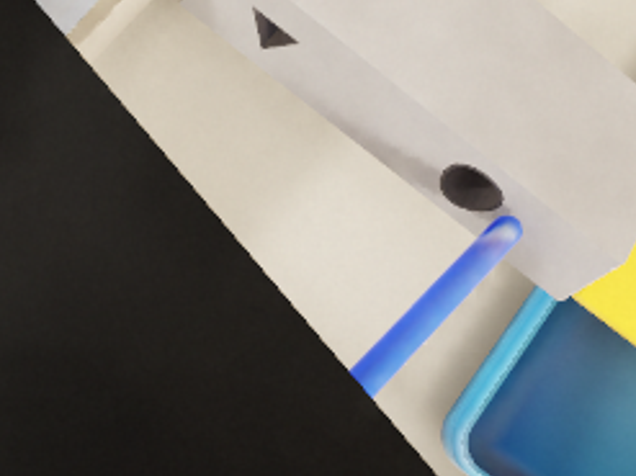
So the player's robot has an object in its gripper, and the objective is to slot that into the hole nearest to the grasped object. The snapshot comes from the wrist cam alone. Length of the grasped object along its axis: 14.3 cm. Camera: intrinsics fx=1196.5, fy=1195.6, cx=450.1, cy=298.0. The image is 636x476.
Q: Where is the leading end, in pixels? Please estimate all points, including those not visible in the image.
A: [511, 223]
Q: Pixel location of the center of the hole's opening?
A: [469, 190]
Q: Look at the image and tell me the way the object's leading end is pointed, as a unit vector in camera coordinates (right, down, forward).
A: [0.54, -0.58, 0.61]
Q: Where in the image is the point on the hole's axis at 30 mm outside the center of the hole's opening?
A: [390, 313]
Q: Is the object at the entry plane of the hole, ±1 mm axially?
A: Yes
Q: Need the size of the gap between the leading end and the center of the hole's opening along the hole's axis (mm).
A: 0.5 mm
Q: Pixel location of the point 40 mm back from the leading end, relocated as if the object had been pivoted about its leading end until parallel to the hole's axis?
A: [407, 393]
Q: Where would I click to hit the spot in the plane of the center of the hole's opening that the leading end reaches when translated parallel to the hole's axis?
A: [512, 221]
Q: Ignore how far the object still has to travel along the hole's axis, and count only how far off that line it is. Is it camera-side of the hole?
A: No.
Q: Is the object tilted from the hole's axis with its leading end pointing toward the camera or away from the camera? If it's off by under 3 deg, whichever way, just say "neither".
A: Away
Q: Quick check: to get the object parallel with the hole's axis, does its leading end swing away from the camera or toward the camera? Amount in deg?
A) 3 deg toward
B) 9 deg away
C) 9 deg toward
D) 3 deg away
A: C
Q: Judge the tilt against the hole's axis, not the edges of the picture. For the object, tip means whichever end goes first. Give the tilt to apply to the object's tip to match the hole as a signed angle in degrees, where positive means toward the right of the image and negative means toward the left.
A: -9°
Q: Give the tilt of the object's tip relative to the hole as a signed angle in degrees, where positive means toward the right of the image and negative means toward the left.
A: +9°
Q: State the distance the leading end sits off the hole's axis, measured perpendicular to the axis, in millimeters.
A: 9.8 mm
